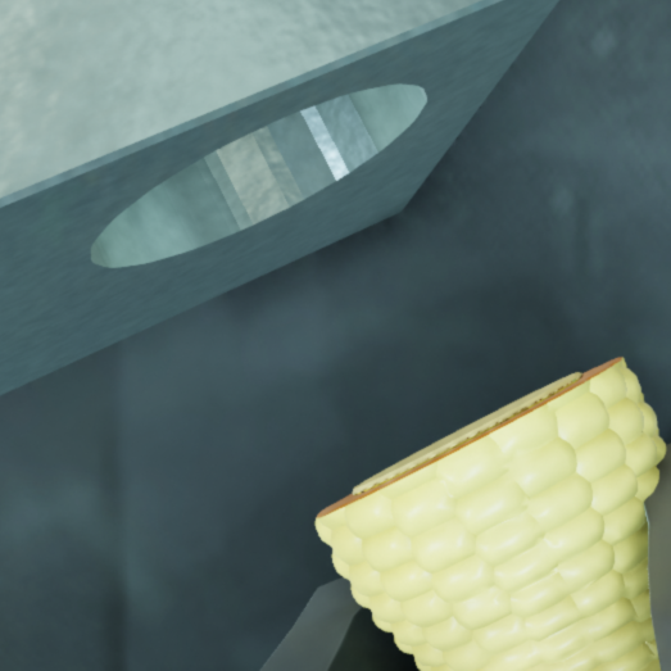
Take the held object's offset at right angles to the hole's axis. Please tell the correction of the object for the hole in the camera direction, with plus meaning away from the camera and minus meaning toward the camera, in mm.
-2.5 mm
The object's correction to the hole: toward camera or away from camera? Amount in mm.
Toward camera, 2.5 mm.
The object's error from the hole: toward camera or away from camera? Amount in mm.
Away from camera, 2.5 mm.
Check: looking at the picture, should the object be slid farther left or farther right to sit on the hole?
Farther left
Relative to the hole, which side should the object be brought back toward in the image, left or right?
Left
